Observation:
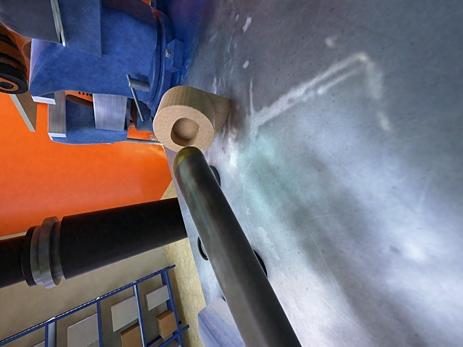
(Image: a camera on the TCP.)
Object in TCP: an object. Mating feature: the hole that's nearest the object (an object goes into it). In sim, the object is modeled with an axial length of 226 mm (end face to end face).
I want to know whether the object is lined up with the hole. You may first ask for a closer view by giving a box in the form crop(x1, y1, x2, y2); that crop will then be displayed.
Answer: crop(20, 60, 260, 300)
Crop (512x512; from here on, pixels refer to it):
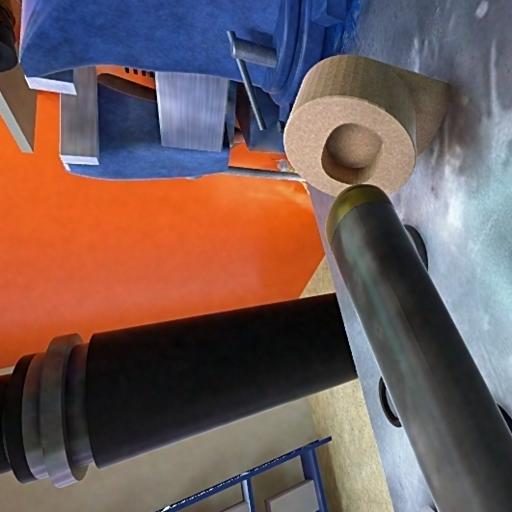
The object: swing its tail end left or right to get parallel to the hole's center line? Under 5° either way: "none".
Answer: Left
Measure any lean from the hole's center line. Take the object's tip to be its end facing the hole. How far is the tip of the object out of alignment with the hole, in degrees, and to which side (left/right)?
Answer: 23.6 degrees, left
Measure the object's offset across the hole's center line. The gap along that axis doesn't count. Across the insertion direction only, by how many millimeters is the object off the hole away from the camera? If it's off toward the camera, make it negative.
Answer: +1.5 mm
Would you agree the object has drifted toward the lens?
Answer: No
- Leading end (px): (353, 209)
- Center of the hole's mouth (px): (352, 156)
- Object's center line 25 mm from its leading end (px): (377, 262)
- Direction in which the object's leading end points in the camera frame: [-0.46, -0.75, 0.47]
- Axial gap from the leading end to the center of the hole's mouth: 28.1 mm
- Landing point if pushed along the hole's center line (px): (359, 161)
